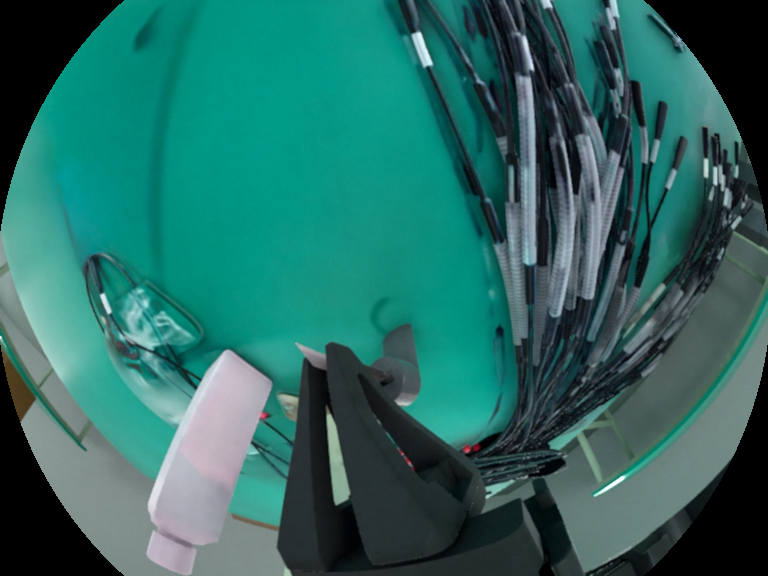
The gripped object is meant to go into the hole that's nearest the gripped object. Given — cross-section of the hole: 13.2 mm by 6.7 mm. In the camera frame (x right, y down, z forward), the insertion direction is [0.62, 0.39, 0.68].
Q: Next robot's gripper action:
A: Tilt the gripped object's tail end 3° down in the image and 11° farther from the camera, pivoting on its leading end. Then guide it straight in.
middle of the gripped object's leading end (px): (377, 379)
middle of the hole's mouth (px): (383, 380)
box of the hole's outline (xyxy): [372, 369, 394, 391]
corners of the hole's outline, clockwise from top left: (372, 380), (390, 369), (394, 380), (375, 391)
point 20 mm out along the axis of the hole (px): (356, 374)
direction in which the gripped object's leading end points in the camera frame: [0.46, 0.44, 0.78]
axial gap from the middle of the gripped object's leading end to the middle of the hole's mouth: 4 mm
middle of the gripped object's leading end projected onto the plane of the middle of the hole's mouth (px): (382, 380)
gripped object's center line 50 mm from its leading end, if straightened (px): (297, 359)
